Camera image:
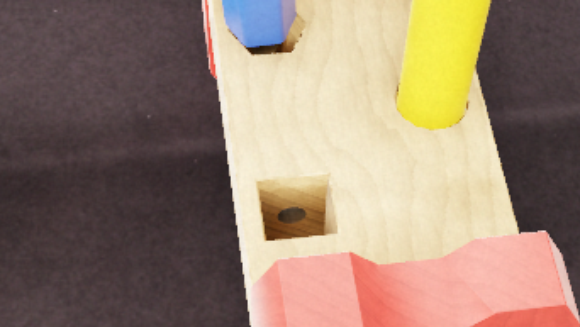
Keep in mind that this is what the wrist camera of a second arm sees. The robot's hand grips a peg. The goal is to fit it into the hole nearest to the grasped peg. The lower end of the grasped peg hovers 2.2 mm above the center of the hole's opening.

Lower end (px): (260, 18)
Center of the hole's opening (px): (267, 27)
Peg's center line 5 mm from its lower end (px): (259, 6)
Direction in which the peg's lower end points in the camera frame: [-0.04, 0.26, 0.96]
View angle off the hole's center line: 43°
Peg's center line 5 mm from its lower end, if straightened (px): (260, 3)
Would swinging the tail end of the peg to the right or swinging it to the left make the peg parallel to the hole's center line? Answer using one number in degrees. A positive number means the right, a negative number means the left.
2
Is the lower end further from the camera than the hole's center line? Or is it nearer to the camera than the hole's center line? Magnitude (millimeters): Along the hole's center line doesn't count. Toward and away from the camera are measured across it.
0 mm
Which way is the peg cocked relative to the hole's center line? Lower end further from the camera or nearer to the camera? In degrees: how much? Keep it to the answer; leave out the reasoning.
Further, 11°
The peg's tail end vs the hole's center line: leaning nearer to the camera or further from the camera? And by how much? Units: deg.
Nearer, 11°
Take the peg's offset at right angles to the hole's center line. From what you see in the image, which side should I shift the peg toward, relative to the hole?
The right
